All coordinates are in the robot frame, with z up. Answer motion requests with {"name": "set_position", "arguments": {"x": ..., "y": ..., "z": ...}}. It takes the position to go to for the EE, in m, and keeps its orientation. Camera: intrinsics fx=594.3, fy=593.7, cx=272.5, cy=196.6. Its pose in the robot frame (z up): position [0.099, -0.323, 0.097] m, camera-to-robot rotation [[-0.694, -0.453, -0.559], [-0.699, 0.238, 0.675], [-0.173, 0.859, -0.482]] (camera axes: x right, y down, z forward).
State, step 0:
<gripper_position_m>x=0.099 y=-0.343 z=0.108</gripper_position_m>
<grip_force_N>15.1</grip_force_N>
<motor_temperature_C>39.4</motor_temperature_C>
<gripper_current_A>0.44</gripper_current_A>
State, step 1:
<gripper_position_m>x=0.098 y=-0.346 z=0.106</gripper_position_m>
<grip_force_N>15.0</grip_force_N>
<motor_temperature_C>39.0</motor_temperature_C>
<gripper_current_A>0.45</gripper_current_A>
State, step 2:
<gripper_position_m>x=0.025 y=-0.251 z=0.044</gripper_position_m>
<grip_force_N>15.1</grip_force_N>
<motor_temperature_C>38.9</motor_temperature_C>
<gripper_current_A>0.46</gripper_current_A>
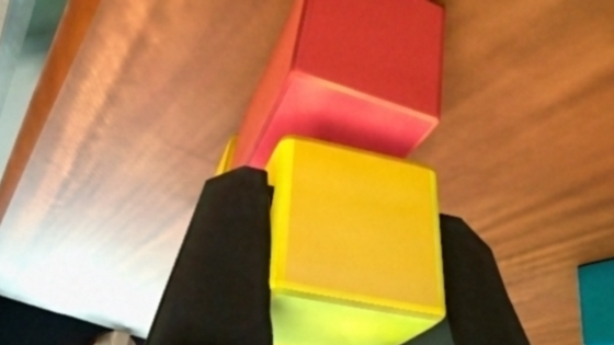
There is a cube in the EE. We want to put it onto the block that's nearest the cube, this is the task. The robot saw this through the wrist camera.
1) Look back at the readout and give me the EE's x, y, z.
x=0.025 y=-0.251 z=0.044

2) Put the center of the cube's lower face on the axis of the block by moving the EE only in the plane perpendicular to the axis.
{"name": "set_position", "arguments": {"x": 0.022, "y": -0.241, "z": 0.044}}

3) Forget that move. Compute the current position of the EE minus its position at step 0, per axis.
x=-0.074 y=0.092 z=-0.064

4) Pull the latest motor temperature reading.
38.9 C
